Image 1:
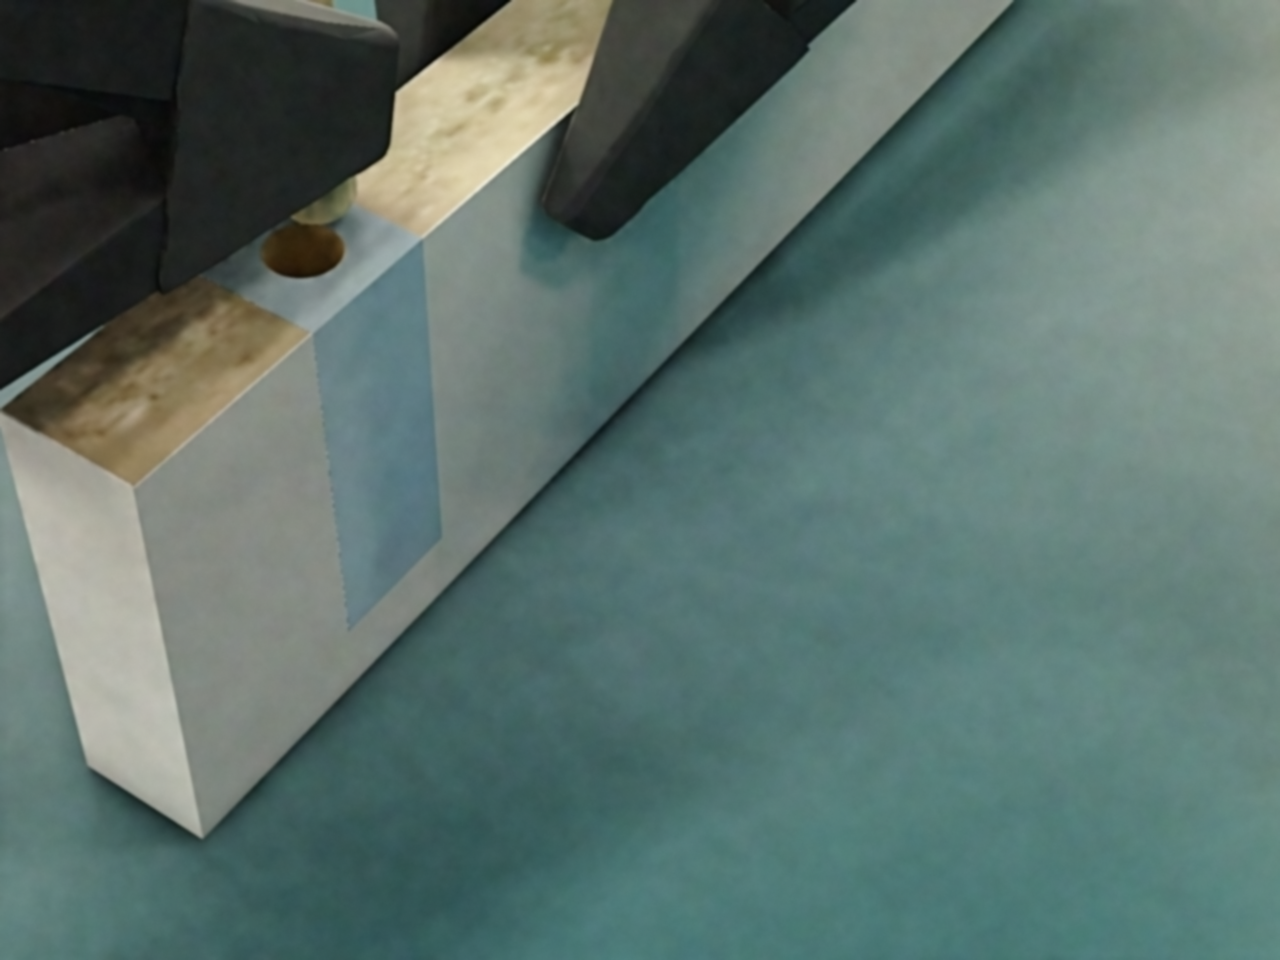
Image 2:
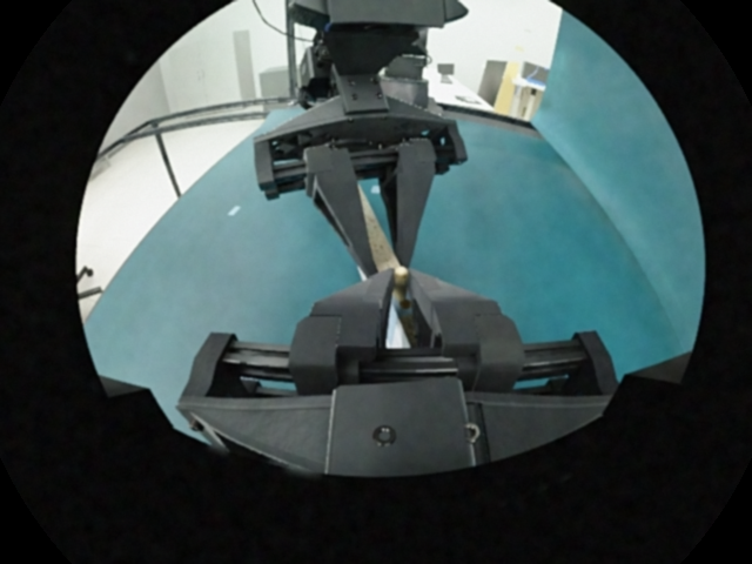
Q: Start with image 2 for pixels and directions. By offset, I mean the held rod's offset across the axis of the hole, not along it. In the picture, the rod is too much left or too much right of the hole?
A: Too much left
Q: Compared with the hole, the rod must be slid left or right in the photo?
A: Right
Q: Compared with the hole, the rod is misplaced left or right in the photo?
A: Left
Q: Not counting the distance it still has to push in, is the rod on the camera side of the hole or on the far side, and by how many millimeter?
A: On the far side, 3.3 mm.
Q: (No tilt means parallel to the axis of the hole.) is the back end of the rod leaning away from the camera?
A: no
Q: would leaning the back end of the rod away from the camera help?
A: yes
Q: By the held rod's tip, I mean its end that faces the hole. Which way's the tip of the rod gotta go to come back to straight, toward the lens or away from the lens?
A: Toward
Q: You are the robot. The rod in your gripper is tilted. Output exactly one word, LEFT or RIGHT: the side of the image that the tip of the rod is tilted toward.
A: RIGHT
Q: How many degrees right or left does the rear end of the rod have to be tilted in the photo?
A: 4° right.
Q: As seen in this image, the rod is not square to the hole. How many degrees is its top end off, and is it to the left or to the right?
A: 4 degrees, to the left
